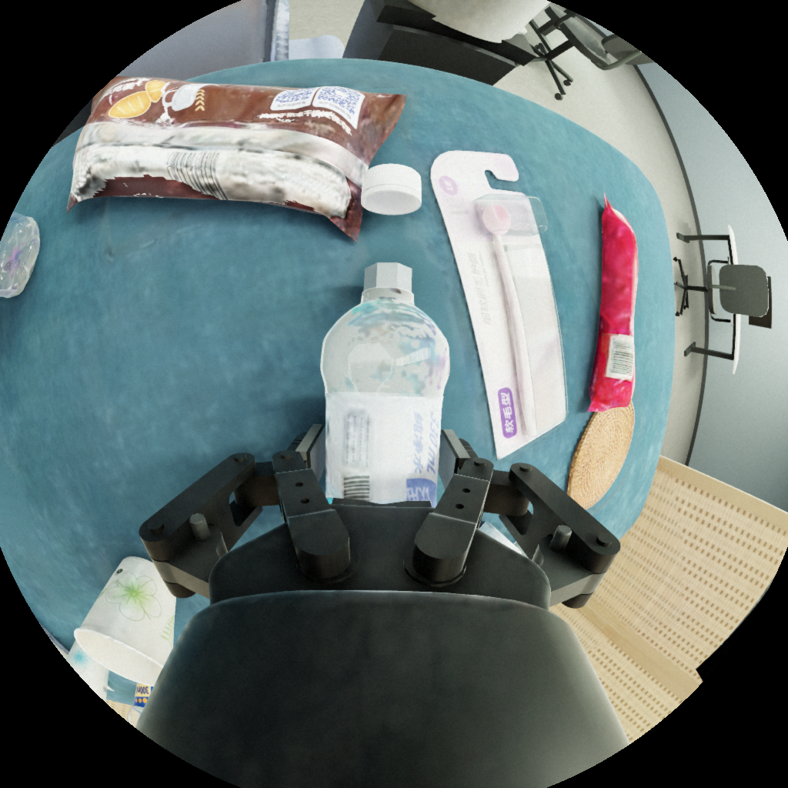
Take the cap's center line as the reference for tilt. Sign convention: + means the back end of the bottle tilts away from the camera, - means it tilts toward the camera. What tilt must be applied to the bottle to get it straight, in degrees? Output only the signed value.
+10

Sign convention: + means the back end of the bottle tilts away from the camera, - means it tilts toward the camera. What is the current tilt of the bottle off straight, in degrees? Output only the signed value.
-10

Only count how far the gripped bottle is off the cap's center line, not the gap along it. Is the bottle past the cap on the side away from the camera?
Yes

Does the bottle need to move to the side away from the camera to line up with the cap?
No
